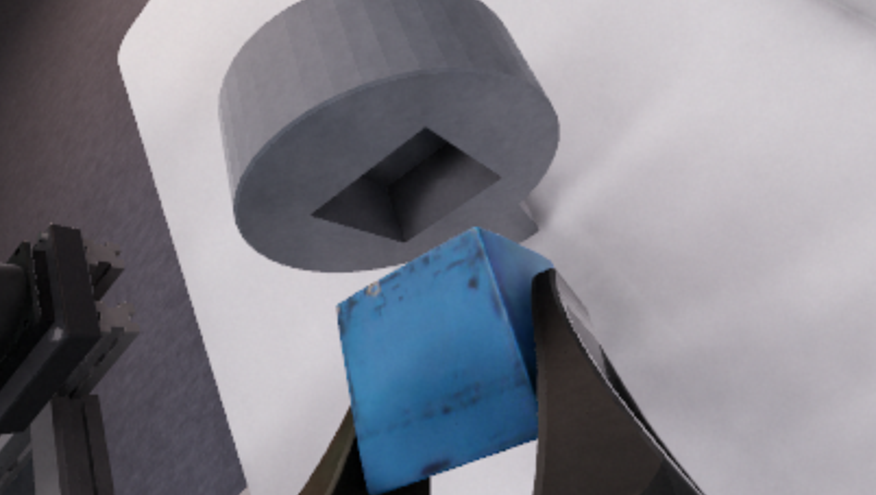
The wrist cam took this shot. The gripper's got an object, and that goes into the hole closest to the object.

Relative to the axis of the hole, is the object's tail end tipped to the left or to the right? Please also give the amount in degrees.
left, 4°

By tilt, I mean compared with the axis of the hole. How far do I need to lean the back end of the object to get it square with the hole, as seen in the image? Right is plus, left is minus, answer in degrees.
4°

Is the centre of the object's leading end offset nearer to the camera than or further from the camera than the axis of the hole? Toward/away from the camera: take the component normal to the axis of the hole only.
nearer

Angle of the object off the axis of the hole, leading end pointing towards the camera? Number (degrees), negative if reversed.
0

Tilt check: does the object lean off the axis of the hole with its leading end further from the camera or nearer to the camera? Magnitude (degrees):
0°

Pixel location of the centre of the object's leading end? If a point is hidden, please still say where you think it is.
(451, 279)

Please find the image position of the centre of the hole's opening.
(413, 195)

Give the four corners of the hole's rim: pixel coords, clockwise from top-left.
(309, 215), (425, 126), (502, 177), (405, 243)

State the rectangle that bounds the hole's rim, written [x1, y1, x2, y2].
[309, 126, 502, 243]

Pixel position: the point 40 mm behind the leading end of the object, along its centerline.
(491, 413)

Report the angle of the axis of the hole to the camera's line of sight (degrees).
59°

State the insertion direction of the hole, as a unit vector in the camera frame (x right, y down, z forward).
[-0.36, -0.82, 0.44]

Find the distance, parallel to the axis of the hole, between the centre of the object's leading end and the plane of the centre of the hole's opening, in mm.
40.0 mm

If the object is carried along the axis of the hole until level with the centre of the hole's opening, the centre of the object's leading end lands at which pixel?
(412, 176)

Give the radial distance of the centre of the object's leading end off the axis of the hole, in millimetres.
11.8 mm
